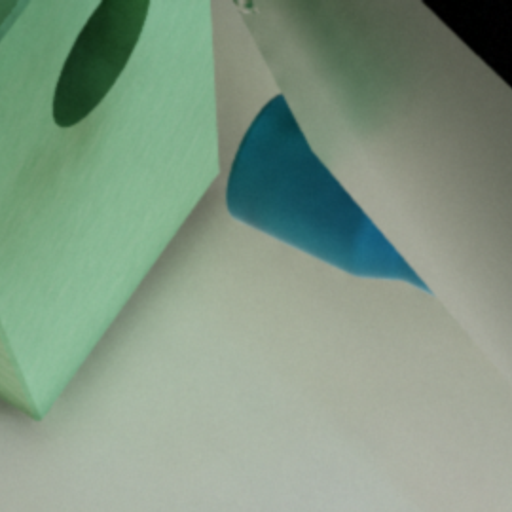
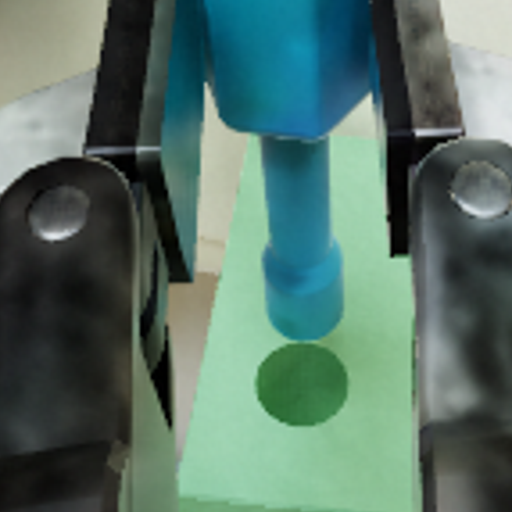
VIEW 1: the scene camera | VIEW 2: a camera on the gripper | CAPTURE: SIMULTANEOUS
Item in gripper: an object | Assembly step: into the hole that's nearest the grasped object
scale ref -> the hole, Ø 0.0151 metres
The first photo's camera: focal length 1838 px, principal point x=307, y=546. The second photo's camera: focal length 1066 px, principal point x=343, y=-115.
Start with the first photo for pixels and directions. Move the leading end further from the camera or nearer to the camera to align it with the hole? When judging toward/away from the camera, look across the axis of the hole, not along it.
Nearer

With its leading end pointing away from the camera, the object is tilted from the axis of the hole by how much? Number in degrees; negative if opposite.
6

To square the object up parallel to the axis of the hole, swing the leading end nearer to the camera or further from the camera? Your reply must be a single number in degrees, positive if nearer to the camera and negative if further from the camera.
6
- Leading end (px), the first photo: x=258, y=154
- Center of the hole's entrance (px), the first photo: x=102, y=52
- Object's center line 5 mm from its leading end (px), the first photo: x=307, y=177
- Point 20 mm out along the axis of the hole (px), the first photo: x=291, y=170
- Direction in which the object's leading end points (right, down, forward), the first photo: [-0.86, -0.46, 0.21]
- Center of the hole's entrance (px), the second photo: x=302, y=383
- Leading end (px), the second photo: x=305, y=306
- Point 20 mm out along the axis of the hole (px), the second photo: x=307, y=299
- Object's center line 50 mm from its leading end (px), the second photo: x=293, y=86
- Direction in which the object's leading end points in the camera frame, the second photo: [0.01, 0.79, 0.61]
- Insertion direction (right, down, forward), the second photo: [-0.06, 0.86, 0.50]
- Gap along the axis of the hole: 16.4 mm
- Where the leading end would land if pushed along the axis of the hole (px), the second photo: x=301, y=373
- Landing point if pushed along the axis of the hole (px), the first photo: x=105, y=58

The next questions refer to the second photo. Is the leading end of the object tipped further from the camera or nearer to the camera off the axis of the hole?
Further

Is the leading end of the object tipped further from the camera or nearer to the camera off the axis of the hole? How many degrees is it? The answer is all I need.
Further, 7°
